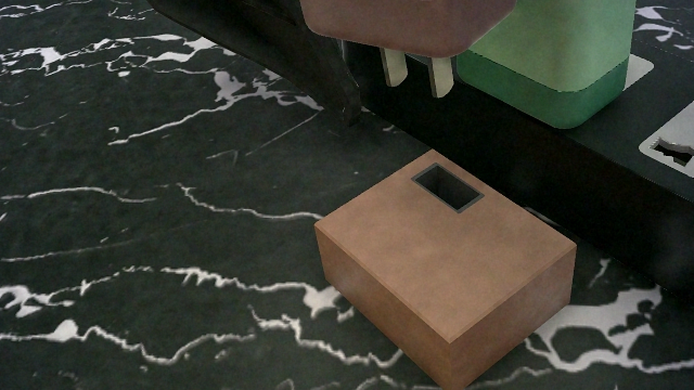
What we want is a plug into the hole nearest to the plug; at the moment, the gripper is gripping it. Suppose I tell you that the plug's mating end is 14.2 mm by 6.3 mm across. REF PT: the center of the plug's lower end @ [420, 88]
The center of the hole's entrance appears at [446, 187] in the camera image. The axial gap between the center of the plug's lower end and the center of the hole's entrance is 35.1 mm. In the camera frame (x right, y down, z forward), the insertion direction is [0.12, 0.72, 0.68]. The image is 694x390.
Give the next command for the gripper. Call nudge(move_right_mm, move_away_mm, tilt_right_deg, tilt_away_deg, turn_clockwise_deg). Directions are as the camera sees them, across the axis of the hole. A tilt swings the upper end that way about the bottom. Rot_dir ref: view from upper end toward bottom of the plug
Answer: nudge(5.0, 4.9, 5, -6, 12)
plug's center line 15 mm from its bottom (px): [410, 27]
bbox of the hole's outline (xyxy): [414, 165, 480, 210]
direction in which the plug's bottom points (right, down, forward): [0.20, 0.78, 0.59]
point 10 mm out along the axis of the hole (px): [445, 157]
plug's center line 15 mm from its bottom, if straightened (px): [416, 29]
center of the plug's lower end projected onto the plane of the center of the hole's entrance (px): [427, 201]
